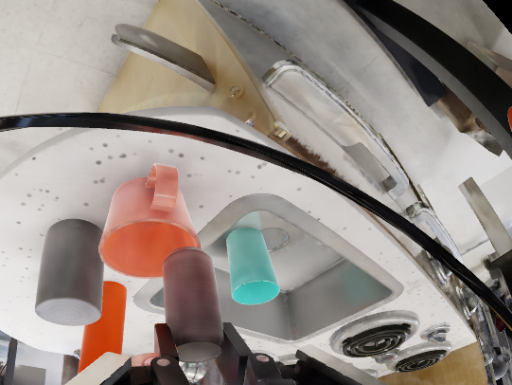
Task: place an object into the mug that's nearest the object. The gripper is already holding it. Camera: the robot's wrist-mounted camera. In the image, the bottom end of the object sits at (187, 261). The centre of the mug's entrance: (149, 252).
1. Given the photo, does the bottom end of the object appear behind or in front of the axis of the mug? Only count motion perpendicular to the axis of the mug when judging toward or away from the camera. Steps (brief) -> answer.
Leading end at (187, 261), mug at (149, 252)
Gap along the axis ≈ 11.1 mm
Pushed straight in, it lands at (185, 244)
Its miss has a component of 6.2 px toward the viewer
Scale that way ≈ 1.05 px/mm
Offset = 6.2 / 1.05 = 5.9 mm
Final answer: in front
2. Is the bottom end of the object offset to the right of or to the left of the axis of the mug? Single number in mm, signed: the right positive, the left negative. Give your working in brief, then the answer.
Leading end at (187, 261), mug at (149, 252)
Gap along the axis ≈ 11.1 mm
Pushed straight in, it lands at (185, 244)
Its miss has a component of 36.1 px to the right
Scale that way ≈ 1.78 px/mm
Offset = 36.1 / 1.78 = 20.3 mm
Final answer: 20.3
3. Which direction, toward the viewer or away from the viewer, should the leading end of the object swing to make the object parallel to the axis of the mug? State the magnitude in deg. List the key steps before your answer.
Leading end at (187, 261)
50 mm back along its center line: (195, 345)
If it were straight, that would be at (193, 349)
The difference has a component of 3.5 px toward the viewer
At about 0.75 px/mm, that's 3.5 / 0.75 = 4.7 mm
Its tail end leans asin(4.7 / 50) = 5° that way, so its leading end points away from the viewer
Final answer: toward, 5°
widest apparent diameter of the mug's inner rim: 94 px
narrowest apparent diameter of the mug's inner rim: 55 px
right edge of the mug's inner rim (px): (197, 250)
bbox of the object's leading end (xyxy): [164, 245, 209, 275]
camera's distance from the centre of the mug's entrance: 20.1 cm
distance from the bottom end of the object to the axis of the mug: 21.1 mm
